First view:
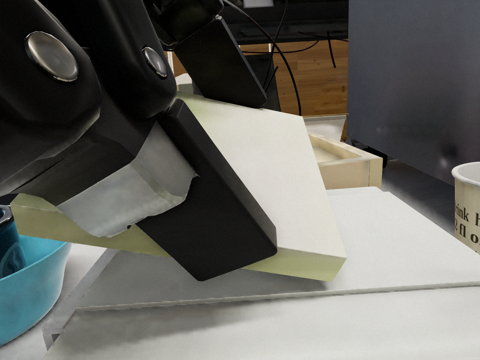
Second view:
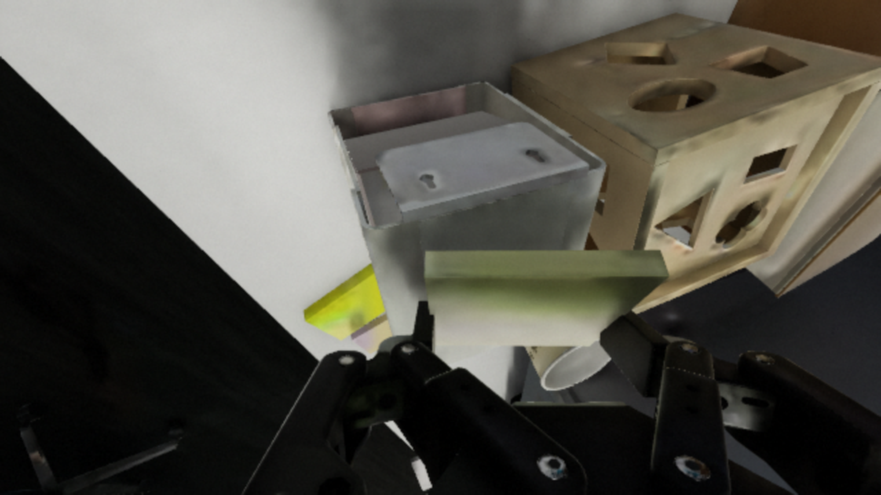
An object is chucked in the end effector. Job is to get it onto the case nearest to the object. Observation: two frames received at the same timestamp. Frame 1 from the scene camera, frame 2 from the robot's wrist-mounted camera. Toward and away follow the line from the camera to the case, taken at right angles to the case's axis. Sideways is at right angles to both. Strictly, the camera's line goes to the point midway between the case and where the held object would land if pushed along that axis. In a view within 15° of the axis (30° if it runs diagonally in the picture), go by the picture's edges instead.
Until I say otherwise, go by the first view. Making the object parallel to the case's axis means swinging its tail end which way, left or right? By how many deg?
15° left
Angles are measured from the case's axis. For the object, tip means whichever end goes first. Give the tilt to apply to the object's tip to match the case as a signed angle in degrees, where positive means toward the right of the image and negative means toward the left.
+15°
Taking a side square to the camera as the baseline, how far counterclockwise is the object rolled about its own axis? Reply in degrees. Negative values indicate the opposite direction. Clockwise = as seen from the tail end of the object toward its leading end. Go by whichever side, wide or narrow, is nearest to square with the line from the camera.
-1
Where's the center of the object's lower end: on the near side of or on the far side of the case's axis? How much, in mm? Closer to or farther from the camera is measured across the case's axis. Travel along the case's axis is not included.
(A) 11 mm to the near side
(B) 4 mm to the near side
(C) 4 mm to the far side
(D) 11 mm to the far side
B
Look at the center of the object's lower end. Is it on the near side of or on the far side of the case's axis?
near side
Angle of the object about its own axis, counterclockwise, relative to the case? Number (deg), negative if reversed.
0
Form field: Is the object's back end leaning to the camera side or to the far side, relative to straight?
The back end leans 22° to the camera side.
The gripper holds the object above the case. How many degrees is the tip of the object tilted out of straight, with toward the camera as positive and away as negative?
-22°
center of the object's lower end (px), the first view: (201, 169)
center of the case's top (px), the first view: (268, 229)
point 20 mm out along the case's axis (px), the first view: (265, 178)
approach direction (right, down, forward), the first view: [0.07, 0.96, 0.27]
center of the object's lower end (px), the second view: (522, 296)
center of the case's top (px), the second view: (501, 284)
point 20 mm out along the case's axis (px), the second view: (520, 313)
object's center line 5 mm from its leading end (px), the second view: (523, 307)
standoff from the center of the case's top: 26 mm
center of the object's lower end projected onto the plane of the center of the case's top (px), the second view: (495, 257)
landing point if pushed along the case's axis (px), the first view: (208, 239)
